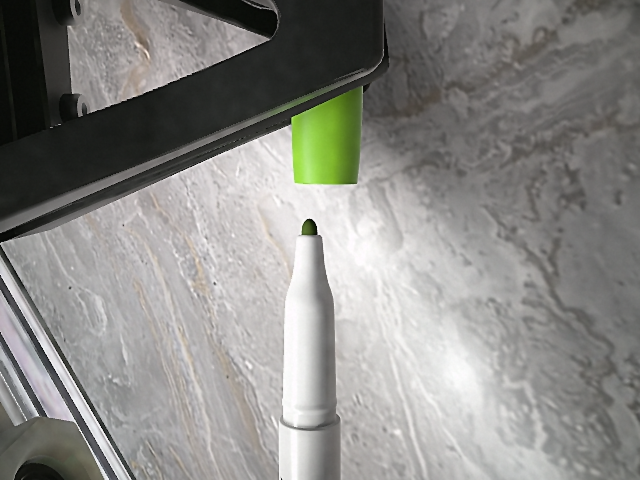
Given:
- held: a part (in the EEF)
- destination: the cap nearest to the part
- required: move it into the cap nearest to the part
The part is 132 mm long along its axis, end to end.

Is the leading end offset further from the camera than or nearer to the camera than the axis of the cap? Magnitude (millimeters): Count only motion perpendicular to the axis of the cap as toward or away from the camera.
Unclear from this view: somewhere between 27 mm nearer and 5 mm nearer. I'd look again from closer, or from another side.
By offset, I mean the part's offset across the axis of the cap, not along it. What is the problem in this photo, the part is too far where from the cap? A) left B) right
A
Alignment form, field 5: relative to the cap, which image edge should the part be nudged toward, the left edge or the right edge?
Right edge
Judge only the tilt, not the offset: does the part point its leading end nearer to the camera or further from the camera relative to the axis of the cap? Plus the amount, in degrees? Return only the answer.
Further, 5°
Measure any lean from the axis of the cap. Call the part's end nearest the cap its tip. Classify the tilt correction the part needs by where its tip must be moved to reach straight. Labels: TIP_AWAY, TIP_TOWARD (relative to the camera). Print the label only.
TIP_TOWARD
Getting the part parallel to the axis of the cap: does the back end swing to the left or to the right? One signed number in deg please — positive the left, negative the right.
+1
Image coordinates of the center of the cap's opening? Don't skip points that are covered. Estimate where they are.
(325, 183)
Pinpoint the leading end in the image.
(309, 218)
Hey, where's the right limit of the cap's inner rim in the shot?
(353, 183)
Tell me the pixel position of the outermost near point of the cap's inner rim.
(326, 184)
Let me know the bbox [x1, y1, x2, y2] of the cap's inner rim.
[298, 182, 353, 184]
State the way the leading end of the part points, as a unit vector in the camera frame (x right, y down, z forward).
[0.00, -1.00, -0.05]
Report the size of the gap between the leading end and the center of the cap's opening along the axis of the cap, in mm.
5 mm
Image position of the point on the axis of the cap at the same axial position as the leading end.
(325, 214)
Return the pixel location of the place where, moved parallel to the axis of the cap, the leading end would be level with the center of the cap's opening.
(309, 184)
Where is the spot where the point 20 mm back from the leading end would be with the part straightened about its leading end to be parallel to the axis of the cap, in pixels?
(308, 339)
